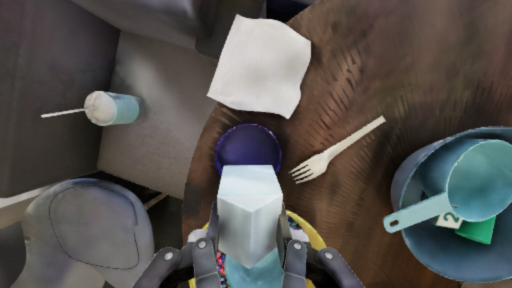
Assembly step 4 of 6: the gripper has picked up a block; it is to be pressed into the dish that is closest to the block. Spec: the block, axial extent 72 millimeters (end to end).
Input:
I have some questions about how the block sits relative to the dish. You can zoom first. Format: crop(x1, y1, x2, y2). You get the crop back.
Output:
crop(150, 70, 330, 250)
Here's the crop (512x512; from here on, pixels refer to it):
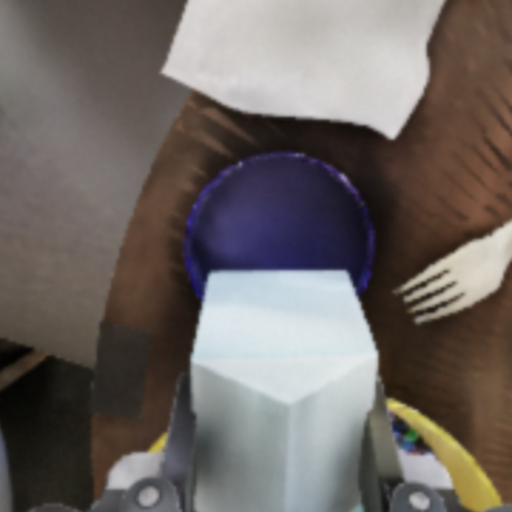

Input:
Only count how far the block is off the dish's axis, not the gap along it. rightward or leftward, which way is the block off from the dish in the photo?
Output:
rightward

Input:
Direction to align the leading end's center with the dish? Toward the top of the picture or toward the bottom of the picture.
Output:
Up

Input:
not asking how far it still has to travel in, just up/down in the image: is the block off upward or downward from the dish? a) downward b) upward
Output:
a

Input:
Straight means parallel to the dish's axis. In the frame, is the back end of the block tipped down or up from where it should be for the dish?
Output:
down

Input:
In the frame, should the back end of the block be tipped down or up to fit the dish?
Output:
up

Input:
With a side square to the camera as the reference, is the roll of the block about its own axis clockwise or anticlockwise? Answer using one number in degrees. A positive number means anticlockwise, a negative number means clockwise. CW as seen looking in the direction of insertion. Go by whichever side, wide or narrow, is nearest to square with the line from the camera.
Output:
-7

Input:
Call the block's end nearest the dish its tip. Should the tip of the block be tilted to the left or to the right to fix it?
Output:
The tip should be tilted to the right.

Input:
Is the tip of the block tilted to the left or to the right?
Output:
The tip is tilted to the left.
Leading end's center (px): [276, 333]
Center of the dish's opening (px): [278, 249]
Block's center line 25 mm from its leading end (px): [280, 375]
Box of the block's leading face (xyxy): [208, 269, 347, 394]
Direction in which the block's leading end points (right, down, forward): [-0.10, -0.33, 0.94]

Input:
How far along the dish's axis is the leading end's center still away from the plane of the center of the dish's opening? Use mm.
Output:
Hard to tell when looking along the axis: roughly 44 to 73 mm. A look from the side would settle it.
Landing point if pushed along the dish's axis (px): [292, 284]
